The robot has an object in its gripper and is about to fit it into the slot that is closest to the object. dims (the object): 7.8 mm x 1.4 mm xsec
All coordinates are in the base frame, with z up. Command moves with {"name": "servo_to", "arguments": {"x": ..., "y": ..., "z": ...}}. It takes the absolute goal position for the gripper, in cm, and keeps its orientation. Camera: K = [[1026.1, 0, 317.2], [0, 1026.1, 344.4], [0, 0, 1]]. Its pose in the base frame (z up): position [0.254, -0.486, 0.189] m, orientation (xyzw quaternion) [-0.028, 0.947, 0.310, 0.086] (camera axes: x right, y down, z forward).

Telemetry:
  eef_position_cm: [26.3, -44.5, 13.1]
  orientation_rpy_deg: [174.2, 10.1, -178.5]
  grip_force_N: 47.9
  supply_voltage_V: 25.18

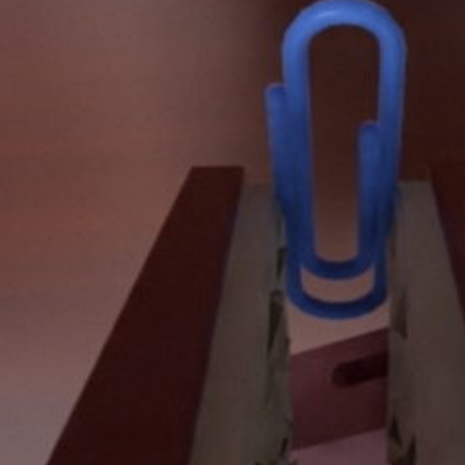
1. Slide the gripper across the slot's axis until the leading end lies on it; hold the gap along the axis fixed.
{"name": "servo_to", "arguments": {"x": 26.3, "y": -44.5, "z": 13.1}}
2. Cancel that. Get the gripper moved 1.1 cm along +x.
{"name": "servo_to", "arguments": {"x": 27.4, "y": -44.5, "z": 13.1}}
